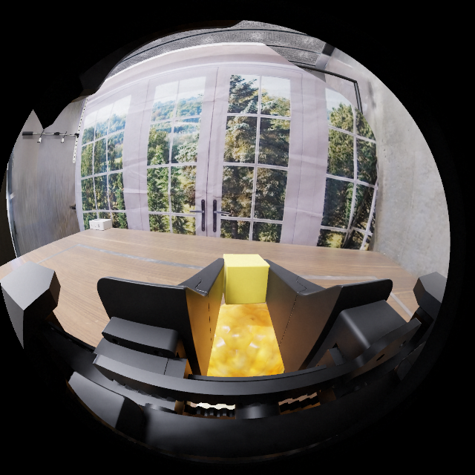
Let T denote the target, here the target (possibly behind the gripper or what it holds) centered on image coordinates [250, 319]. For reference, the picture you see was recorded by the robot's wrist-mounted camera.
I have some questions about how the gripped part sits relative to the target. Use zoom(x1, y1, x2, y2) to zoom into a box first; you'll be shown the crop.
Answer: zoom(200, 240, 320, 360)
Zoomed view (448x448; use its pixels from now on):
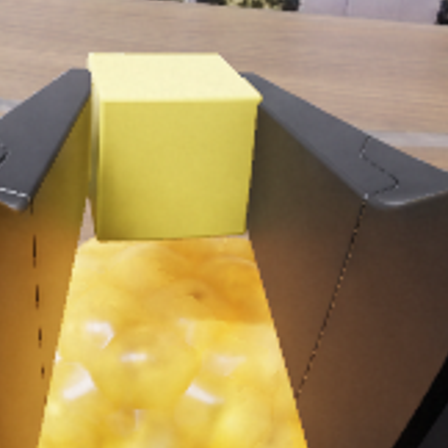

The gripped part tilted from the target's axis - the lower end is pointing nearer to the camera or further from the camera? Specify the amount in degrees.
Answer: Nearer, 7.4 degrees

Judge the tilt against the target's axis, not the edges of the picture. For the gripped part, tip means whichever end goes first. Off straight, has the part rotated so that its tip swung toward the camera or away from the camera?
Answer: Toward the camera

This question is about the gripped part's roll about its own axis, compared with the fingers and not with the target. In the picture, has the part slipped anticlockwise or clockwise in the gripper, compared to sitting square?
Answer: anticlockwise

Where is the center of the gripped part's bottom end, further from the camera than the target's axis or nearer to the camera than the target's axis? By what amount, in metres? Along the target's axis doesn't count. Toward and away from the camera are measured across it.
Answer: Further, 0.003 m

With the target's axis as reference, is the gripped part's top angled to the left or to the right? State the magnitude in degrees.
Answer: Left, 1.3 degrees

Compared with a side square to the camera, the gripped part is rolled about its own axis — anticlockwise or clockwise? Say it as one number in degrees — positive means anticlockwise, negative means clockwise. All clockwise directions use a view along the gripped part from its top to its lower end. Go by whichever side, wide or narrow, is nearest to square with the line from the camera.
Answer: 12.2

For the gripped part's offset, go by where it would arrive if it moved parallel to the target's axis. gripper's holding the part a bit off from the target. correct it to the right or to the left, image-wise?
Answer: to the right

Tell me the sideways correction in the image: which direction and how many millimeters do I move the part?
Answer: Right, 7 mm

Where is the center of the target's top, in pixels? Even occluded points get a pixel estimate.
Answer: (189, 297)

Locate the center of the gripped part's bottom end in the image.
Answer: (159, 205)

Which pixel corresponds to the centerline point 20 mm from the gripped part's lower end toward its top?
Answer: (166, 99)

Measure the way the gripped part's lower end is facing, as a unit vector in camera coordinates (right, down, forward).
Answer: [-0.05, 0.99, 0.16]

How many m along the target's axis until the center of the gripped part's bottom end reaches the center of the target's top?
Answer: 0.019 m

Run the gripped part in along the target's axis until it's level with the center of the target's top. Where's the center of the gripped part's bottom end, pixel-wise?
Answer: (152, 282)
